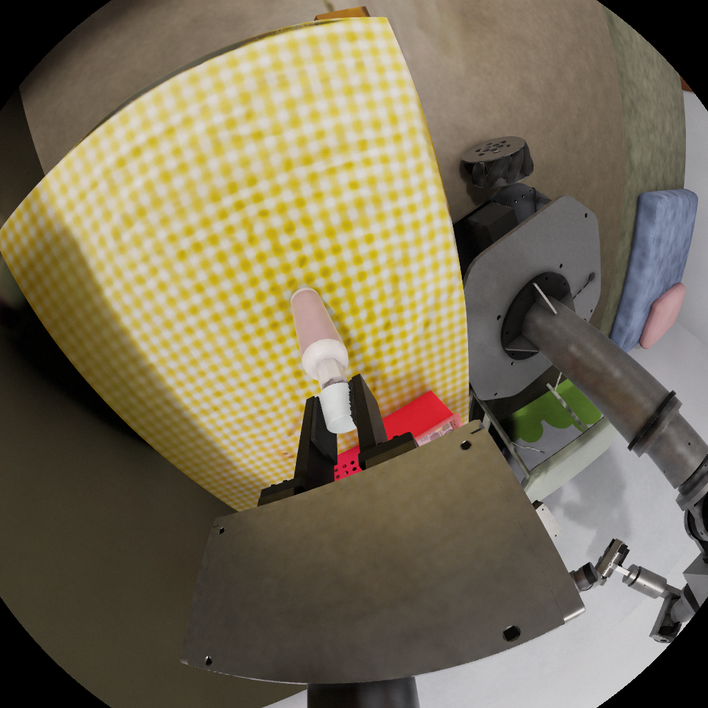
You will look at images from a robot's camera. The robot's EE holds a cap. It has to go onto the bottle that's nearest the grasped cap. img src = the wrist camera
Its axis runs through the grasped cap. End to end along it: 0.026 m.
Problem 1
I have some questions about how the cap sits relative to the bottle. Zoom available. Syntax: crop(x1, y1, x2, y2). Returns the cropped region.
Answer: crop(280, 360, 380, 460)
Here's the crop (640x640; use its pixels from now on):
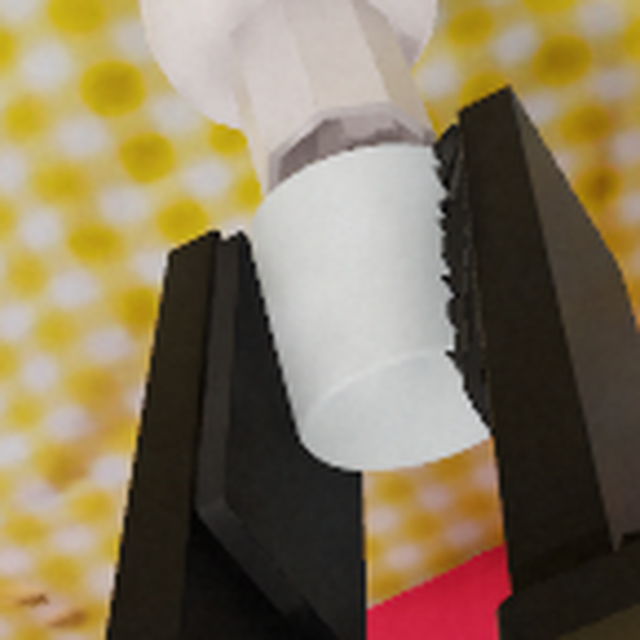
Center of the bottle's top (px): (351, 170)
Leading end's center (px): (362, 212)
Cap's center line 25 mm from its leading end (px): (419, 407)
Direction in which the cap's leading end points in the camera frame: [-0.27, -0.74, 0.62]
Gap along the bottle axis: 4.2 mm
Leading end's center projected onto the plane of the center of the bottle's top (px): (353, 187)
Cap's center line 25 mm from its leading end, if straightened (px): (419, 376)
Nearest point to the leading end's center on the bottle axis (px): (359, 196)

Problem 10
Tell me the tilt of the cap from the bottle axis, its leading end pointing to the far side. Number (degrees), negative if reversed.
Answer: -13

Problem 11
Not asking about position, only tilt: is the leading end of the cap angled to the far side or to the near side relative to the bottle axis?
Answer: Near side
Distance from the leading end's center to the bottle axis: 2.5 mm
